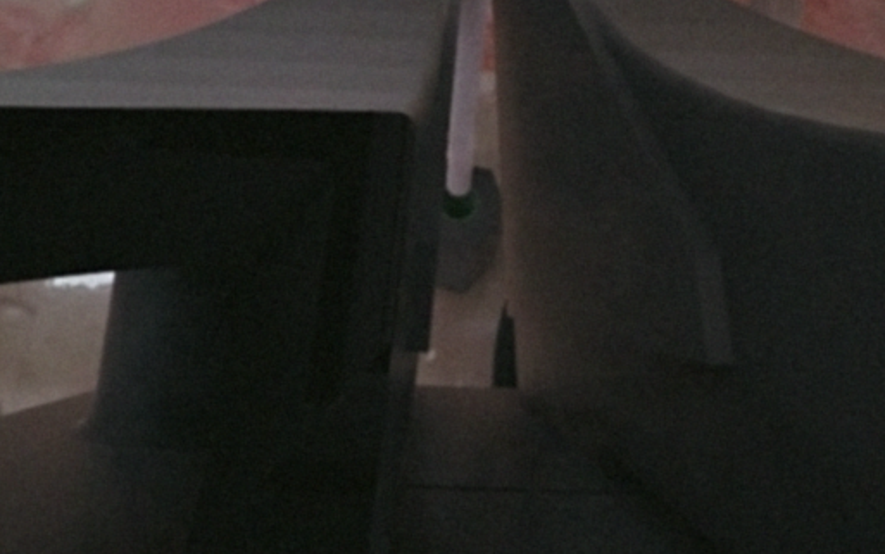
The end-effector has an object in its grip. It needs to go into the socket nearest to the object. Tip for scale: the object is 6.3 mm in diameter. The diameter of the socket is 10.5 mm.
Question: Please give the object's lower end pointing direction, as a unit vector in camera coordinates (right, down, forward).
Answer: [-0.02, 0.64, 0.77]

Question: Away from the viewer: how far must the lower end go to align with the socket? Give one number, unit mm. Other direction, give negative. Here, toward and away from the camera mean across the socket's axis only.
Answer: 1.8

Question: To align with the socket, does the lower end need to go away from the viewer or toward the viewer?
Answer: Away

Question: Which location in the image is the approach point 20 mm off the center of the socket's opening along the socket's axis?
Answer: (461, 170)

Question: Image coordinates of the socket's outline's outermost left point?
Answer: (439, 199)

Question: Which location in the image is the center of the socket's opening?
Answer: (458, 201)

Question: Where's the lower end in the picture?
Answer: (458, 190)

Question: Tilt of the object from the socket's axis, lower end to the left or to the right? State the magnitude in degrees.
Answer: Right, 1.5°

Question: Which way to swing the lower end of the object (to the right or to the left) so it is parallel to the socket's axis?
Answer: Left

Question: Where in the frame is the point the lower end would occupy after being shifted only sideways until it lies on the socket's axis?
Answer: (460, 184)

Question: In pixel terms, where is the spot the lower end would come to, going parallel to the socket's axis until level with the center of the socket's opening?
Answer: (456, 207)

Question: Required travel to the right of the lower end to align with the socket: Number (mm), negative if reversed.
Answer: 0.3

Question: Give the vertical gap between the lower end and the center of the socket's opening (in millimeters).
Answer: 11.2 mm

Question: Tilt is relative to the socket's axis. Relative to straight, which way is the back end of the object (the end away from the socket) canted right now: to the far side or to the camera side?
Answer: Far side

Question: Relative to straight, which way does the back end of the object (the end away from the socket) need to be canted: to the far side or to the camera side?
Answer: Camera side

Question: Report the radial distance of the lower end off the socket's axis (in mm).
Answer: 1.8 mm
